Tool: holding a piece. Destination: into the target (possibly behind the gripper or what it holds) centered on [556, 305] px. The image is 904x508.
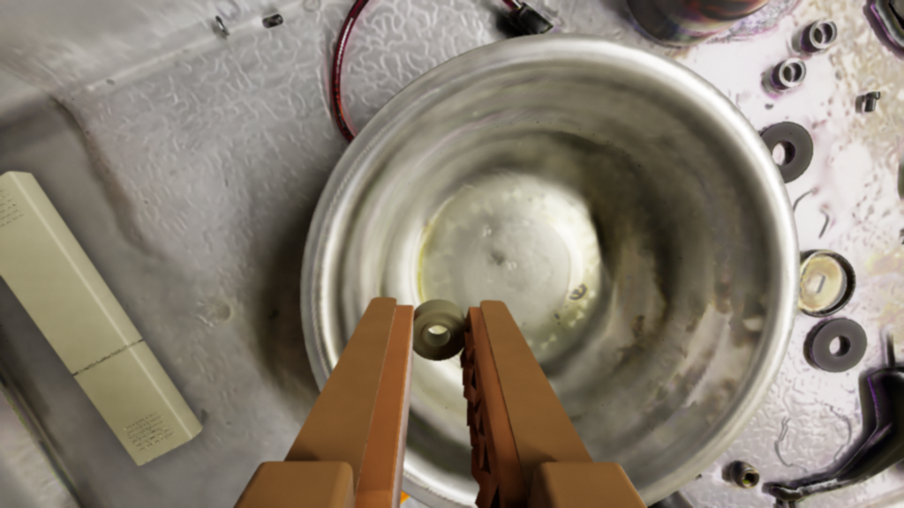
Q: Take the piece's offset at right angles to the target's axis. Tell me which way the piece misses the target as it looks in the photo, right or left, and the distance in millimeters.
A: Left, 33 millimeters

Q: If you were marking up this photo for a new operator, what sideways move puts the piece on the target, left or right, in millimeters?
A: Right, 33 mm

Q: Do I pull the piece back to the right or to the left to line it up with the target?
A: right

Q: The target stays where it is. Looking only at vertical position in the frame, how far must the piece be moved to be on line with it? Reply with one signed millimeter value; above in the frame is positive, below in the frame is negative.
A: -6 mm

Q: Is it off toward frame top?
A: Yes

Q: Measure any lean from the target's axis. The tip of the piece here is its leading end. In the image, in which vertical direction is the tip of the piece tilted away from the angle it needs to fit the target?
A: Up

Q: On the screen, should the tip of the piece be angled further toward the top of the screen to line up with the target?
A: No

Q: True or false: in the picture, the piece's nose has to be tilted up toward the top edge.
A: False
